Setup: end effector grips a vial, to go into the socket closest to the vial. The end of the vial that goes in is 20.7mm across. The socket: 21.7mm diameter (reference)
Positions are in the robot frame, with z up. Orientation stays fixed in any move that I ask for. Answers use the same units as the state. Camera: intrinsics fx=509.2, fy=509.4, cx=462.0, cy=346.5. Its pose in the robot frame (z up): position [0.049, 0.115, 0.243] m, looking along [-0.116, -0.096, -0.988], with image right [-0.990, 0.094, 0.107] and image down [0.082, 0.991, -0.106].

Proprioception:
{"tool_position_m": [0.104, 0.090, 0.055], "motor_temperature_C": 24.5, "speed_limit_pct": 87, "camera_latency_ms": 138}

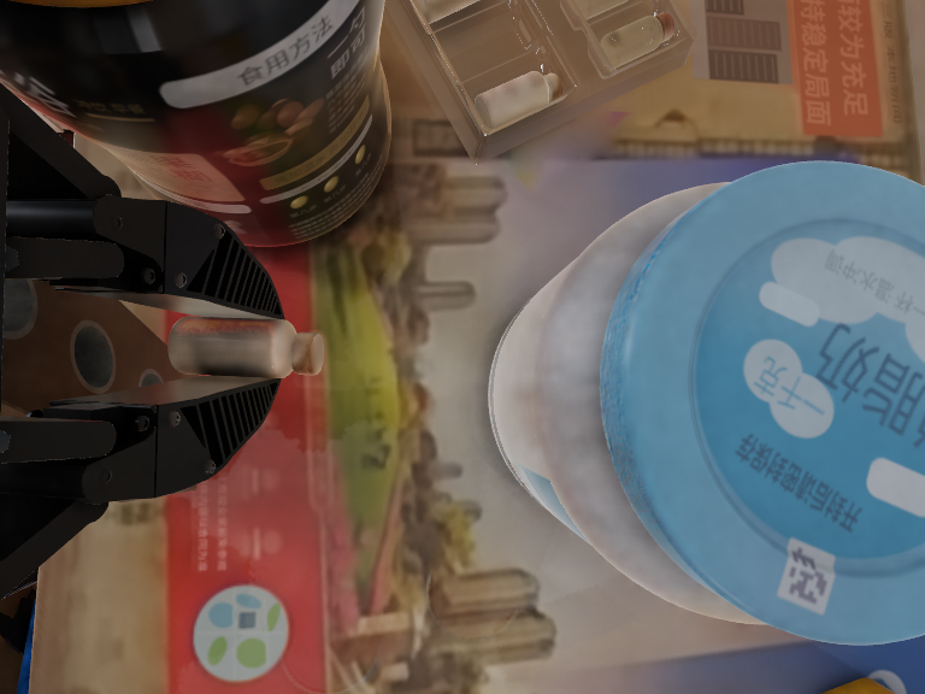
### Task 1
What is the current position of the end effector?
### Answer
[0.104, 0.090, 0.055]
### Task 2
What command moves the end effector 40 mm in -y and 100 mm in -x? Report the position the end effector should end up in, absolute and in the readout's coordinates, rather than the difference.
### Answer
[0.004, 0.050, 0.055]
